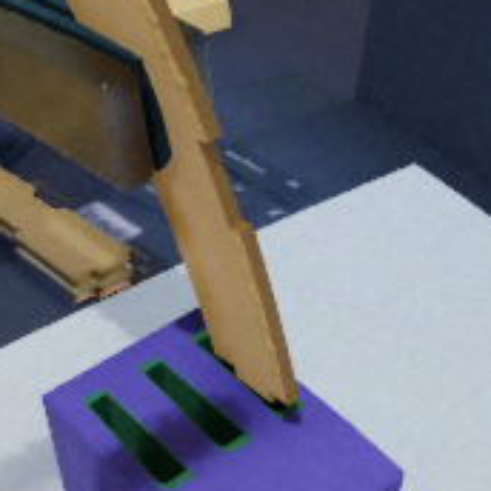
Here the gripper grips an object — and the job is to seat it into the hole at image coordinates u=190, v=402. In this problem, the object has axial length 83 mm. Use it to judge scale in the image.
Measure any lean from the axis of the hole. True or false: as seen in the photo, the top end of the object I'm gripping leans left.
True

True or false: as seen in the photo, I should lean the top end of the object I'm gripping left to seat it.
False

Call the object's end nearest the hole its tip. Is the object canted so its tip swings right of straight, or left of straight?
Right

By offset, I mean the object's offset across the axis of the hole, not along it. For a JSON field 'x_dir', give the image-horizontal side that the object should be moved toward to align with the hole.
left

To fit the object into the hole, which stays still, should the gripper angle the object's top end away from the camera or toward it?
Angle the top end 4 degrees toward the camera.

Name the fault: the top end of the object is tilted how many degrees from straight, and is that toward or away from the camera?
4 degrees away from the camera

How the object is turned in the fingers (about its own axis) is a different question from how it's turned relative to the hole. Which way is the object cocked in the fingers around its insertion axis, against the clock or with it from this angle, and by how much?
With the clock, 4°

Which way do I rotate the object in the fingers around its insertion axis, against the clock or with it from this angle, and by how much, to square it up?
Against the clock, 4°

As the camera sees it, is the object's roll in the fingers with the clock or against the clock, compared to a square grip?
with the clock
